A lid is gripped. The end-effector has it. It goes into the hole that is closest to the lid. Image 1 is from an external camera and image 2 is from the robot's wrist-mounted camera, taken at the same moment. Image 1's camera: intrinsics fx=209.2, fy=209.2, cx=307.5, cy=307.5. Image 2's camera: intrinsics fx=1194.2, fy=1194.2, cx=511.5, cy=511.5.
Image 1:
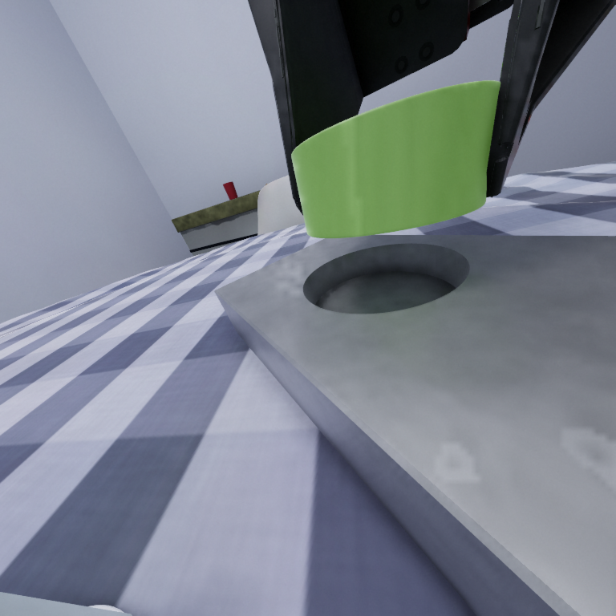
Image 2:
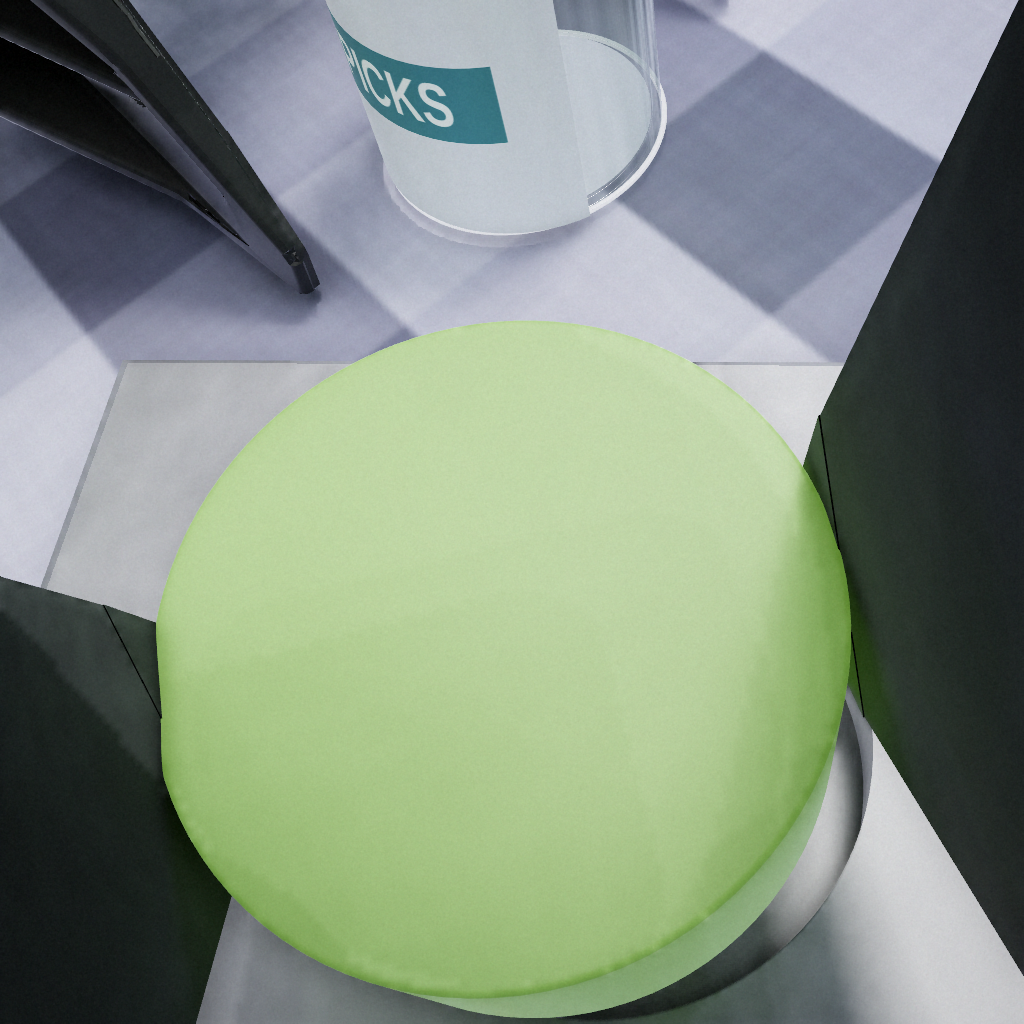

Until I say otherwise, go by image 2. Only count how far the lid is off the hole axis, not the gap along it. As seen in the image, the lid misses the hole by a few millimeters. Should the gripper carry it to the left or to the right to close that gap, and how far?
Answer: To the right, 3.9 mm

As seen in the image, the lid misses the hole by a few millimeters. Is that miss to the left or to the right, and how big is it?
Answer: To the left, 3.9 mm

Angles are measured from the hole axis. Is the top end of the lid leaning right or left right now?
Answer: Left

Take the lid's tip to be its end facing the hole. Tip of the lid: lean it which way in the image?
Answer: Left

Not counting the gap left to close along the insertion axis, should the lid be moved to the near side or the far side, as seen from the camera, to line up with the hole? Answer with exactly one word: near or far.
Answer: far

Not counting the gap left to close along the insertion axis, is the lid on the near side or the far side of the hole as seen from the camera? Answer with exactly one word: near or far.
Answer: near

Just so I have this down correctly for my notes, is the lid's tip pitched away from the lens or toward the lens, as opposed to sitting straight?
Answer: Away
